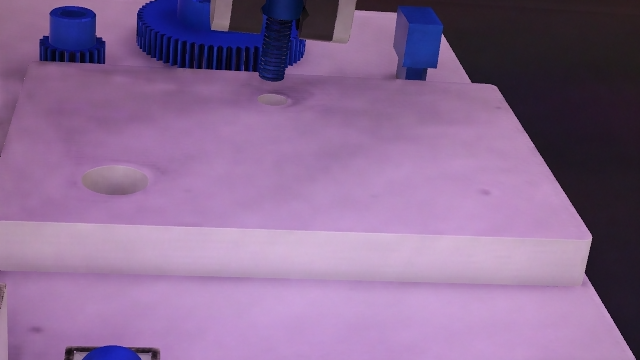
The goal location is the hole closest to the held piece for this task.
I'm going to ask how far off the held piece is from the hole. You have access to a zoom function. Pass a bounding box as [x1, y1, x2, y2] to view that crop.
[200, 0, 380, 180]
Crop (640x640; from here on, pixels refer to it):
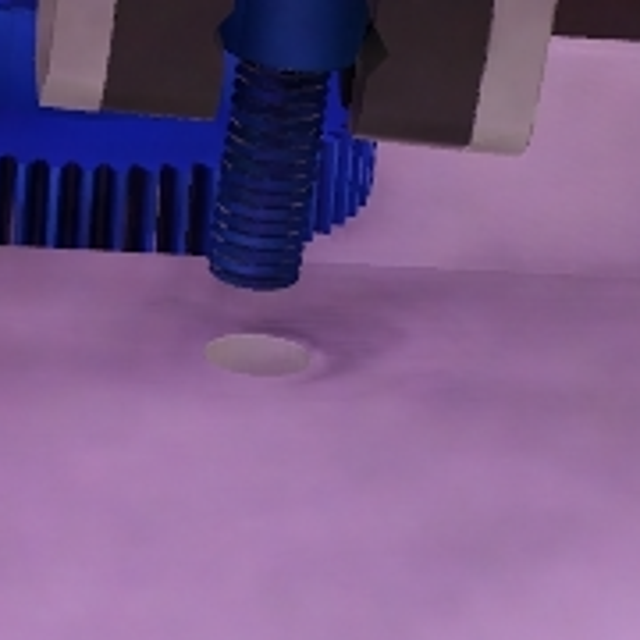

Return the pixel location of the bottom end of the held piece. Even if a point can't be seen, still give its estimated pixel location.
(252, 271)

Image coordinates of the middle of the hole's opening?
(258, 354)

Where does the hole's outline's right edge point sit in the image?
(310, 358)

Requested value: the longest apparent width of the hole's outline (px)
105 px

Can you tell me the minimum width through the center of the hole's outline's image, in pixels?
39 px

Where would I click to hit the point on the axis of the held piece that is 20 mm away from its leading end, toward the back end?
(284, 51)

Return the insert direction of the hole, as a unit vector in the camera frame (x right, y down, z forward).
[-0.10, 0.89, 0.44]

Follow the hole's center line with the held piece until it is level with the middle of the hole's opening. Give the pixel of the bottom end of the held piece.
(246, 338)

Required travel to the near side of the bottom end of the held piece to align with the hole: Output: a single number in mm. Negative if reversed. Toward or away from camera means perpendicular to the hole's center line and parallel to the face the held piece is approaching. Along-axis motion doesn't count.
3.4

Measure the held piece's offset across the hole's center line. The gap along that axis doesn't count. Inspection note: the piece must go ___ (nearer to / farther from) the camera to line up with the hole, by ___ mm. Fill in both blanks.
Nearer to, 3.4 mm

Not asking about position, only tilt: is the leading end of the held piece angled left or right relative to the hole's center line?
left

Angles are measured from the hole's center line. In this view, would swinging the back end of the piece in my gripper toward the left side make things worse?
No

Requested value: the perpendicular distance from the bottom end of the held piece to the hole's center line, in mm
3.6 mm
